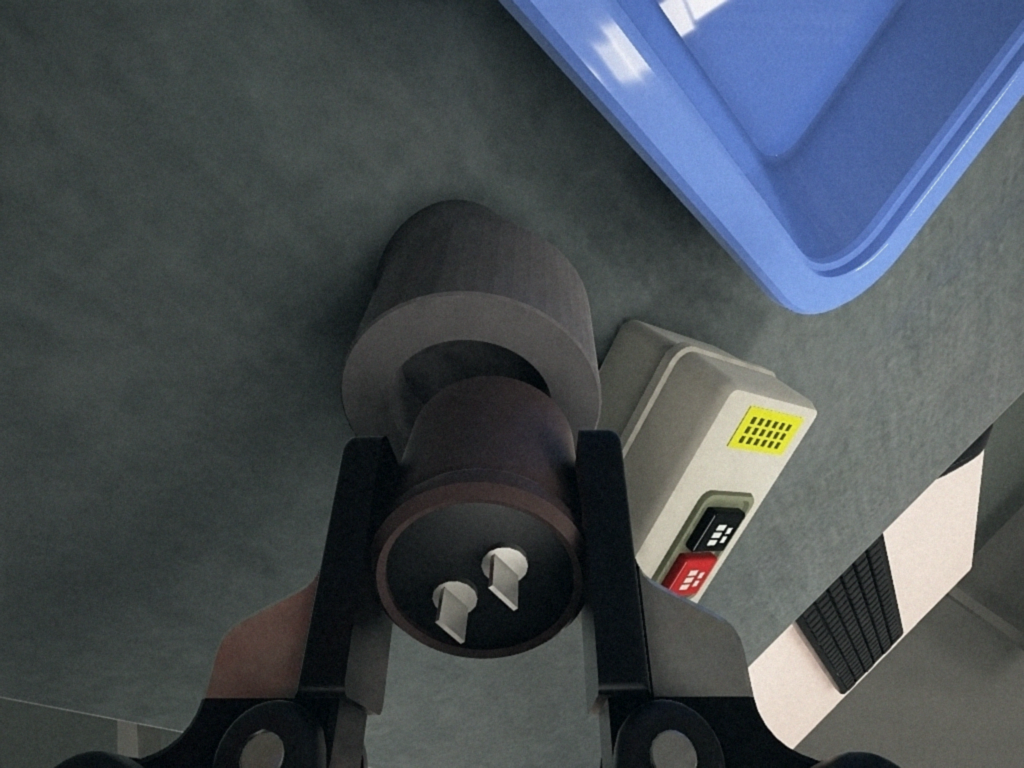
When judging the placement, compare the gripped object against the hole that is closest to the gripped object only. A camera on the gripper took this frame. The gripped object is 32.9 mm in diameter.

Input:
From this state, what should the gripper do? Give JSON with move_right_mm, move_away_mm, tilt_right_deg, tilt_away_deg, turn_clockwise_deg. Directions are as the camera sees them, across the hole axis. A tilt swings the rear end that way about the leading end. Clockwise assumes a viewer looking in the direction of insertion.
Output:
{"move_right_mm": -5.4, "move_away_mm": -3.2, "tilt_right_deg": 1, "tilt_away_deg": 13, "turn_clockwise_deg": 0}
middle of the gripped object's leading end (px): (492, 446)
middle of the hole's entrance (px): (470, 408)
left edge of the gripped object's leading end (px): (412, 437)
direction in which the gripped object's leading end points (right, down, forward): [0.02, -0.41, 0.91]
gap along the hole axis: 7.5 mm
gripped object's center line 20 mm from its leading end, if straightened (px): (485, 524)
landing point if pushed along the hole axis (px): (494, 422)
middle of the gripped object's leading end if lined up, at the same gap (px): (467, 432)
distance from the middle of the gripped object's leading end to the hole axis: 6.3 mm
